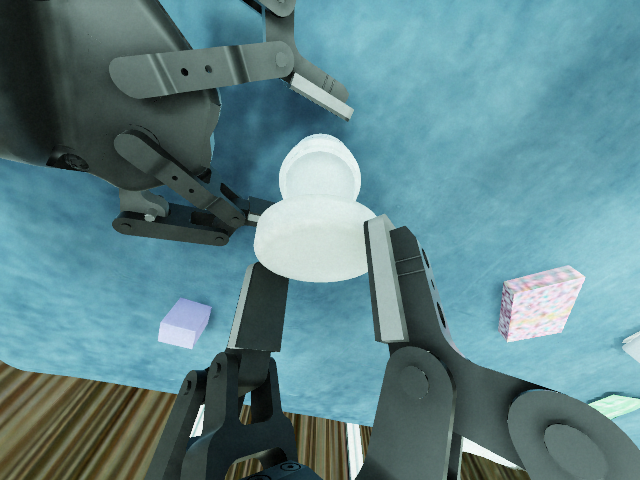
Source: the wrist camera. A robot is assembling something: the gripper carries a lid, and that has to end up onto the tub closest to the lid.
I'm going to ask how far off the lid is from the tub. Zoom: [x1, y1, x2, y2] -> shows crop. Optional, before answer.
[180, 80, 430, 330]
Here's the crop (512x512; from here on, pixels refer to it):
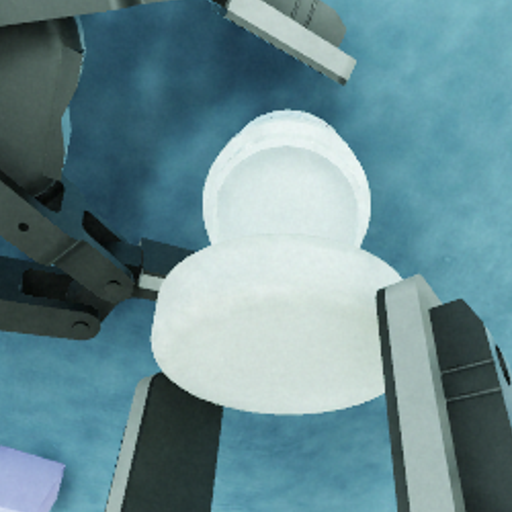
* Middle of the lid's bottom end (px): (284, 321)
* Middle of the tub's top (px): (285, 224)
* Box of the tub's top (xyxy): [206, 138, 365, 294]
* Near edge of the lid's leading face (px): (289, 231)
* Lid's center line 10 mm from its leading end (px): (283, 361)
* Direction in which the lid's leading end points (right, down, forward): [0.02, -0.84, 0.54]
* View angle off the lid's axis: 57°
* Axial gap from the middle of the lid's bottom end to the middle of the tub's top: 32.9 mm
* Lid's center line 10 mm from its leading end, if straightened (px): (284, 347)
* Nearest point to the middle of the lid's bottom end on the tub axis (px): (283, 276)
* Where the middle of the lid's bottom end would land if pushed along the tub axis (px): (286, 261)
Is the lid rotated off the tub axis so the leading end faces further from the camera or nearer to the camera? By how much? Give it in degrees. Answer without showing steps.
25° nearer
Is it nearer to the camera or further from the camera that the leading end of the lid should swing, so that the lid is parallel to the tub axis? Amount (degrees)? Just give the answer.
25° further
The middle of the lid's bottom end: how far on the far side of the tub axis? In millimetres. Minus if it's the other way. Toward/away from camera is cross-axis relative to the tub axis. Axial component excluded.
11.2
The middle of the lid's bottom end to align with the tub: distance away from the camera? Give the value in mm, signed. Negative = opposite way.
-11.2
